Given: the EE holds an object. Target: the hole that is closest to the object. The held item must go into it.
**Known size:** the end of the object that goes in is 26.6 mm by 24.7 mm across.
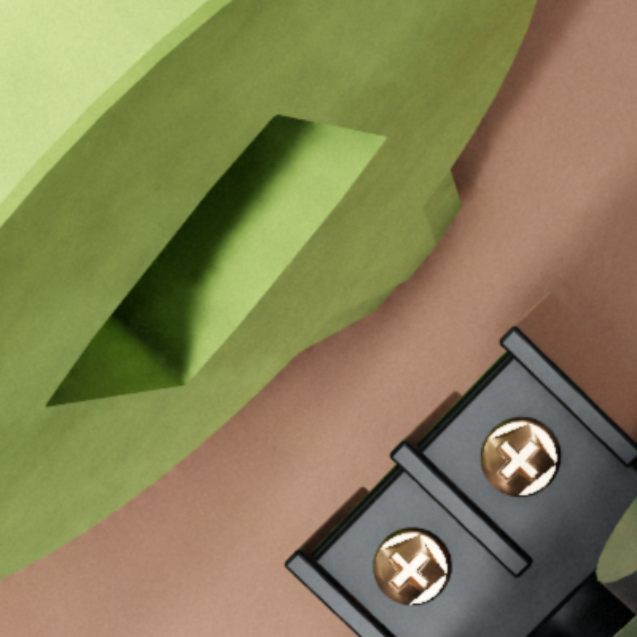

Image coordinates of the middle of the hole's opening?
[226, 263]
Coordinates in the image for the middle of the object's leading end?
[423, 419]
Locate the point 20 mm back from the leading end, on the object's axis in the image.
[597, 586]
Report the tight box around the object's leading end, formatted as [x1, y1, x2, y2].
[281, 289, 551, 565]
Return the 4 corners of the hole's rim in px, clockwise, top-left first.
[270, 112], [391, 137], [190, 384], [37, 408]
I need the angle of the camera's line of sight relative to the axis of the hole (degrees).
73°
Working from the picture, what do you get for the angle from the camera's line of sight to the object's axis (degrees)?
90°
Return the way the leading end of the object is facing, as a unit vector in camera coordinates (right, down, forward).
[-0.72, -0.69, -0.08]
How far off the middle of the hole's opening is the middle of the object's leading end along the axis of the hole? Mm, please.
19.5 mm
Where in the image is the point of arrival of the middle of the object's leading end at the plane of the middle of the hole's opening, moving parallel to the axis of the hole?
[254, 261]
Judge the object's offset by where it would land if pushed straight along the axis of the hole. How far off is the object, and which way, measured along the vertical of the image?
1.8 mm toward the top
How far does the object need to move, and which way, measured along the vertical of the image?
1.8 mm toward the bottom
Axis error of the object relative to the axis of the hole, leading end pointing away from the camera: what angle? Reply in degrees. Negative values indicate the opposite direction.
-9
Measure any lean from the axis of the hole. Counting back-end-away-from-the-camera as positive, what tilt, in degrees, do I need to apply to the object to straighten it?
-9 degrees
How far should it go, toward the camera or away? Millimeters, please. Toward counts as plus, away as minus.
+5.2 mm
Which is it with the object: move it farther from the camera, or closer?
Move it closer to the camera, 5.2 mm.
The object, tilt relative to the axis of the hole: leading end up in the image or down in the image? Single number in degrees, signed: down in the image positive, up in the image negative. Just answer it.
-1
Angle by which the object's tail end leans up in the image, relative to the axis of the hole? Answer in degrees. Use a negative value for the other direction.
-1
